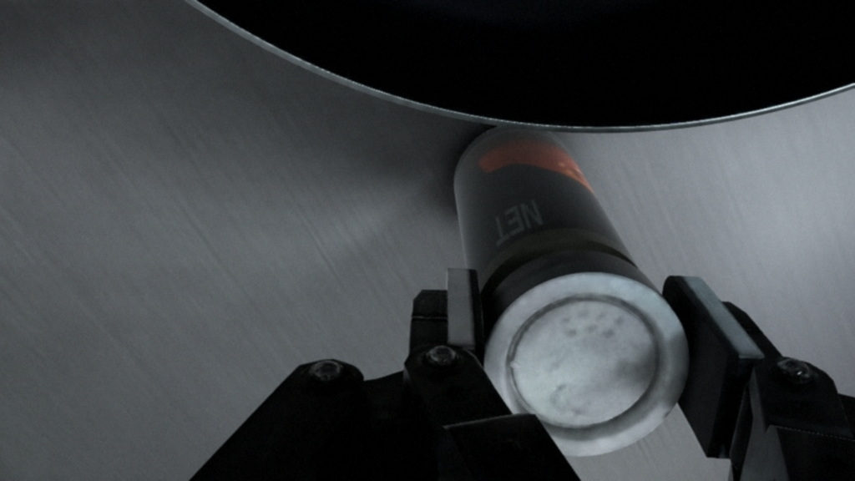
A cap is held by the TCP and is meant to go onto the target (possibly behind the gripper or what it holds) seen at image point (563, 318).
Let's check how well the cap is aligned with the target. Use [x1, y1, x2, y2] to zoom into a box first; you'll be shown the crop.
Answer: [440, 130, 780, 470]
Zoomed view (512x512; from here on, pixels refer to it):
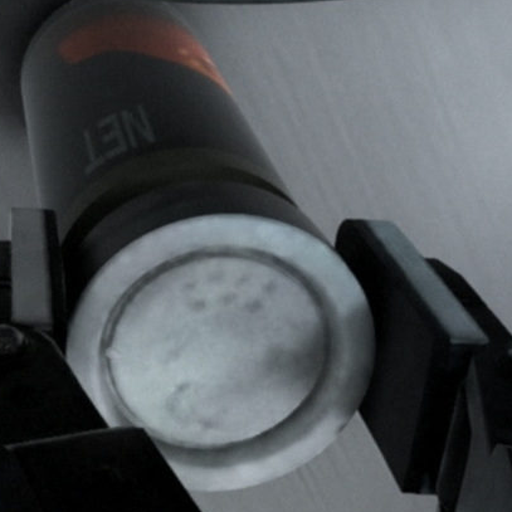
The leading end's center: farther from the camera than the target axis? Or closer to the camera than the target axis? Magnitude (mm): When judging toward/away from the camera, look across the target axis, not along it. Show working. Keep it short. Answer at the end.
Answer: Leading end at (199, 315), target at (185, 283)
Gap along the axis ≈ 12.9 mm
Pushed straight on, it lands at (183, 267)
Its miss has a component of 15.6 px closer to the camera
Scale that way ≈ 5.65 px/mm
Offset = 15.6 / 5.65 = 2.8 mm
Final answer: Closer, 2.8 mm
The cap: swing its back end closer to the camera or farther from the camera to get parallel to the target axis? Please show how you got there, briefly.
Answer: Leading end at (199, 315)
10 mm back along its center line: (214, 350)
If it were straight, that would be at (213, 356)
The difference has a component of 5.5 px closer to the camera
At about 6.23 px/mm, that's 5.5 / 6.23 = 0.9 mm
Its back end leans asin(0.9 / 10) = 5° that way, so its leading end points farther from the camera
Final answer: Farther
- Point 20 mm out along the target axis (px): (211, 361)
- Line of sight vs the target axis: 33 deg
